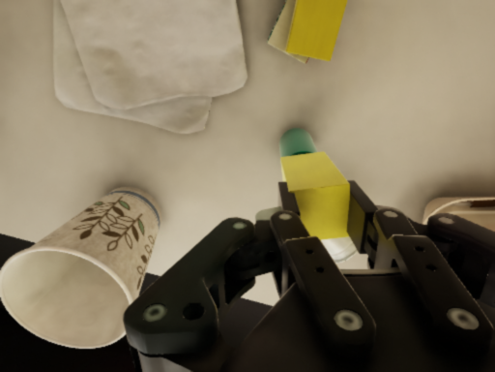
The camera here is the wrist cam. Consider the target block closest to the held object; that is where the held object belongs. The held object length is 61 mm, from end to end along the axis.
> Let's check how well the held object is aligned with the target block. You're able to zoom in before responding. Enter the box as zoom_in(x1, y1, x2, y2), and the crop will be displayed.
zoom_in(240, 120, 360, 240)
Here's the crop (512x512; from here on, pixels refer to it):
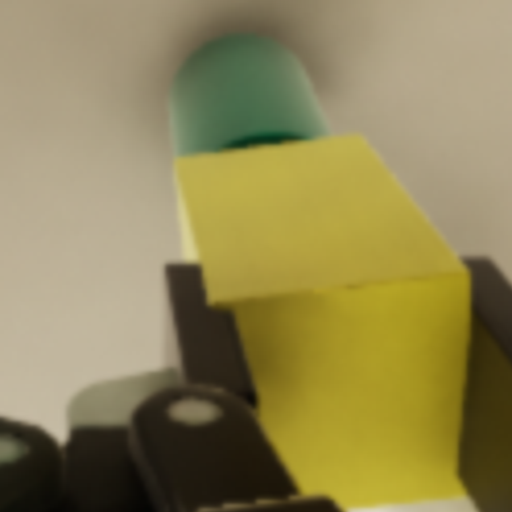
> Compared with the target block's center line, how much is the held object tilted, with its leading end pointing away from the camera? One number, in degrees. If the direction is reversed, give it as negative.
4
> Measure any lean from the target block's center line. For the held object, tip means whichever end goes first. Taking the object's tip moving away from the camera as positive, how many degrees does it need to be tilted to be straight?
-4°
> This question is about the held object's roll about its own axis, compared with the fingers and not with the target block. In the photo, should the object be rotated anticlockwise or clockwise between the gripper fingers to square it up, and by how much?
It should be rotated 7° clockwise between the fingers.
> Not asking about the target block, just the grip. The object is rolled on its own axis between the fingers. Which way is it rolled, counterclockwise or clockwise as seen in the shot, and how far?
Counterclockwise, 7°
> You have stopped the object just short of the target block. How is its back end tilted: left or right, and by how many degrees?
Right, 3°
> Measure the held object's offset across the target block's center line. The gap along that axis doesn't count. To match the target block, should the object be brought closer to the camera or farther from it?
Closer
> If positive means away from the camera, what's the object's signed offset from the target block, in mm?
+1.6 mm
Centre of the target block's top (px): (269, 217)
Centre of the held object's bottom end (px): (274, 233)
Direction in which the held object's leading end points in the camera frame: [0.03, -0.36, 0.93]
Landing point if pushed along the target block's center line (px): (272, 226)
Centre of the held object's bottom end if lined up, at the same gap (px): (271, 224)
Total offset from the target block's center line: 1.6 mm
